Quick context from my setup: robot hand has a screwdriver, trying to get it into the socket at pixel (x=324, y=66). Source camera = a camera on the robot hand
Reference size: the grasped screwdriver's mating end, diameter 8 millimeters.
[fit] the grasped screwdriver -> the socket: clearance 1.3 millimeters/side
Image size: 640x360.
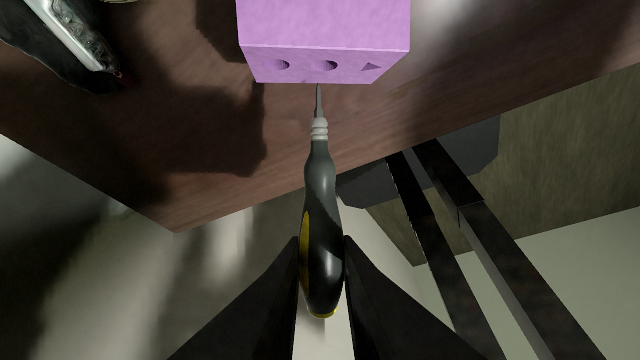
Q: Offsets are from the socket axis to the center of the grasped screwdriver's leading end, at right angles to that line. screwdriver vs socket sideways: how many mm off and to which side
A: 3 mm, left

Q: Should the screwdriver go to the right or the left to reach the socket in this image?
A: The right

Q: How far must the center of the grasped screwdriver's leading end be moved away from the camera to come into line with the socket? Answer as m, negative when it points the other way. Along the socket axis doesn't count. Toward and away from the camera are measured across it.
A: -0.007

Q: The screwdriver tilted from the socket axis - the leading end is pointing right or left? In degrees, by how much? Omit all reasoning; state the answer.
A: Right, 1°

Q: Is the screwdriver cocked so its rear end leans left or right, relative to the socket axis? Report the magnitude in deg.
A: Left, 1°

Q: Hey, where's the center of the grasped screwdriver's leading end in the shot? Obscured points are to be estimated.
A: x=318, y=82

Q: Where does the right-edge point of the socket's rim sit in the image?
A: x=337, y=65

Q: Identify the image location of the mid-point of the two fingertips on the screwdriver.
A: x=321, y=245

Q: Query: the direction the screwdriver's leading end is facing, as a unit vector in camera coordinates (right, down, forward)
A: [-0.02, -0.99, -0.13]

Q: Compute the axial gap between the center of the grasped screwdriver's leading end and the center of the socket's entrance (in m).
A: 0.004 m

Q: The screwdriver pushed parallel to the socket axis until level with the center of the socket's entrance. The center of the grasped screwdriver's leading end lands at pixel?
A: x=317, y=72

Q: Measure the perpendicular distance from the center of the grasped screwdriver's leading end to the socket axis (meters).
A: 0.008 m

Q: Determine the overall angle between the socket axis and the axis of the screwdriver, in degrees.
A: 1°
